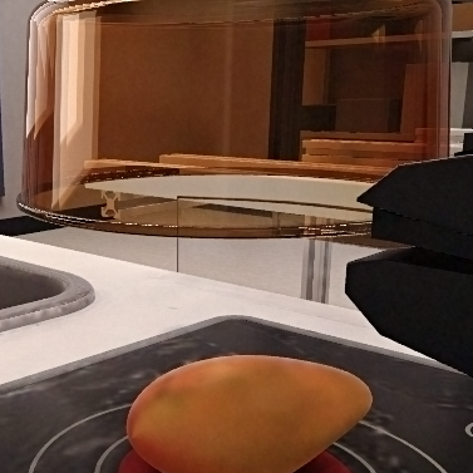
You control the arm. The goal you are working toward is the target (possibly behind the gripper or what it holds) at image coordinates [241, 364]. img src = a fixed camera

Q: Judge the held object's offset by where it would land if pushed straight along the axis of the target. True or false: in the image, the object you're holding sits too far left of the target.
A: True

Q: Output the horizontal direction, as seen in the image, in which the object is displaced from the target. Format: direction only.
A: left

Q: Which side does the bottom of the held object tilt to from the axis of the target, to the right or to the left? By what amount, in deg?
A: 0°

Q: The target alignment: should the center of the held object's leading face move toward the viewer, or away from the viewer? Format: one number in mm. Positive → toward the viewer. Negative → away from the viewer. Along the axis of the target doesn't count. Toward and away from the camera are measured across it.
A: 6.0

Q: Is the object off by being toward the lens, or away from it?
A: Away from the lens, 6.0 mm.

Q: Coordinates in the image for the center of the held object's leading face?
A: (224, 198)

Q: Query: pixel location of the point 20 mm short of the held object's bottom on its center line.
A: (227, 97)

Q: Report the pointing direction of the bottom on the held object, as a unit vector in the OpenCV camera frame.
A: [0.03, 0.96, 0.27]

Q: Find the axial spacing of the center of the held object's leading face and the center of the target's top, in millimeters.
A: 33.7

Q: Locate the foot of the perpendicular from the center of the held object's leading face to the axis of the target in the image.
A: (247, 203)

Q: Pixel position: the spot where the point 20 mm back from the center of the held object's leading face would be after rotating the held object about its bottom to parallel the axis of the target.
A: (227, 97)

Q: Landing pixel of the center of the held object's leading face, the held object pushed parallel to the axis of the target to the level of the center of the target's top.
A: (219, 354)
